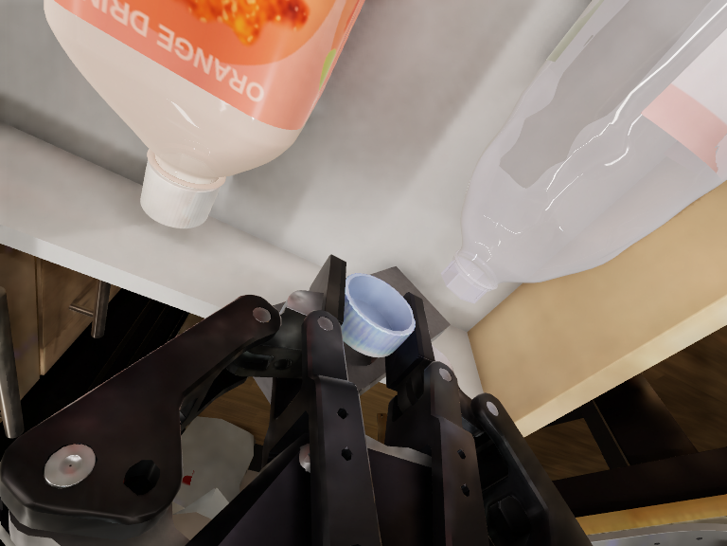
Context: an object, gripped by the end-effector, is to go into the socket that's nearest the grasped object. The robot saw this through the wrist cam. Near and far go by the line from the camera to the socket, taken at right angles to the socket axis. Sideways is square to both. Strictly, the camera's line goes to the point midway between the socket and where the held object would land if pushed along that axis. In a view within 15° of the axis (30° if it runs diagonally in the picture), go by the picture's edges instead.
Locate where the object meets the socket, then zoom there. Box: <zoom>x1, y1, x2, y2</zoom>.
<zoom>200, 280, 460, 540</zoom>
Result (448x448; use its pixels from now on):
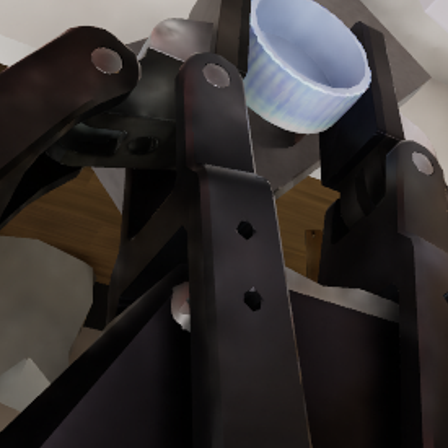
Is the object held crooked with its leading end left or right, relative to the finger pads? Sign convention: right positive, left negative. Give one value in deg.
0.3
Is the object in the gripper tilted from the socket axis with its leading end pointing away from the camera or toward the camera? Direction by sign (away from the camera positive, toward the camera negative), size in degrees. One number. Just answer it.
-5.5
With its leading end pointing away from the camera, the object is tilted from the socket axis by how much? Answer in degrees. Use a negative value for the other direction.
-5.5
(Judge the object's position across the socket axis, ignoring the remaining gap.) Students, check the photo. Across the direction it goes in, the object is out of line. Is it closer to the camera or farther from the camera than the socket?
Closer
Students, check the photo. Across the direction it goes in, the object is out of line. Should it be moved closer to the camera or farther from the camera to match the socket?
Farther
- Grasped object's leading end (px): x=279, y=79
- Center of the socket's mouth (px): x=259, y=95
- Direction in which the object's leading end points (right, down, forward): [-0.51, 0.72, 0.47]
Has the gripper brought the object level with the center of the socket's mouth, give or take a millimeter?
No
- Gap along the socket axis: 26.4 mm
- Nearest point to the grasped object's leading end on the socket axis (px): x=306, y=37
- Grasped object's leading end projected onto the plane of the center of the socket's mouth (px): x=230, y=139
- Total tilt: 5.6 degrees
